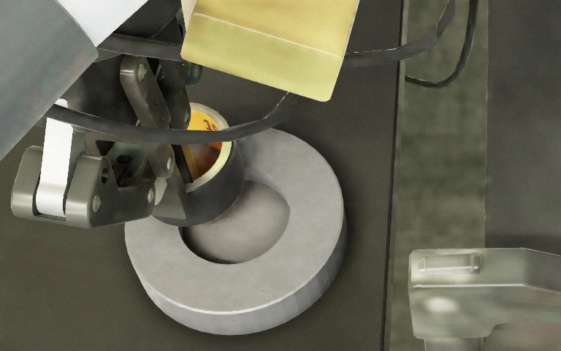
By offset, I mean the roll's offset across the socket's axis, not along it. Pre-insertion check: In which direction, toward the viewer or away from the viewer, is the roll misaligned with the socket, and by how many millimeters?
Away from the viewer, 22.3 mm
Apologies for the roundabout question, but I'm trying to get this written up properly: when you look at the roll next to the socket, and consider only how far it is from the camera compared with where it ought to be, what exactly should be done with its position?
Move it closer to the camera
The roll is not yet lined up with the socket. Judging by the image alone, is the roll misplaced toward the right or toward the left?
Toward the left
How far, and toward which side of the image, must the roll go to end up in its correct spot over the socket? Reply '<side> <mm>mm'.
right 12.0mm
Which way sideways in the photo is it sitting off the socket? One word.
left
